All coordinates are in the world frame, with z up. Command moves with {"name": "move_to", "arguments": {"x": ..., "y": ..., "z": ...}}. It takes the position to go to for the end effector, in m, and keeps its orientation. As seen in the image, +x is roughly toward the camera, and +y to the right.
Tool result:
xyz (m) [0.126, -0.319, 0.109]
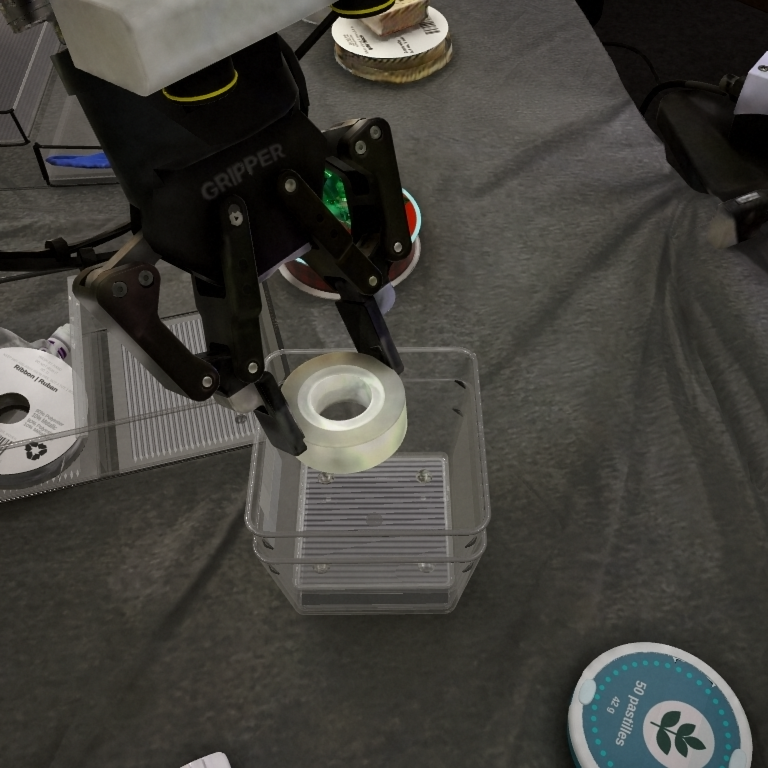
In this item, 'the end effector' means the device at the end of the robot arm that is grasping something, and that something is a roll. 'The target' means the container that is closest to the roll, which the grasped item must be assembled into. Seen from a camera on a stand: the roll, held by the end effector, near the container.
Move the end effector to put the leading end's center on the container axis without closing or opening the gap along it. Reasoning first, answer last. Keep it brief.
Now at [0.126, -0.319, 0.109]
Move by [0.003, 0.010, 0.000]
x: 0.126 + 0.003 = 0.129
y: -0.319 + 0.010 = -0.309
z: 0.109 + 0.000 = 0.109
Answer: {"name": "move_to", "arguments": {"x": 0.129, "y": -0.309, "z": 0.109}}
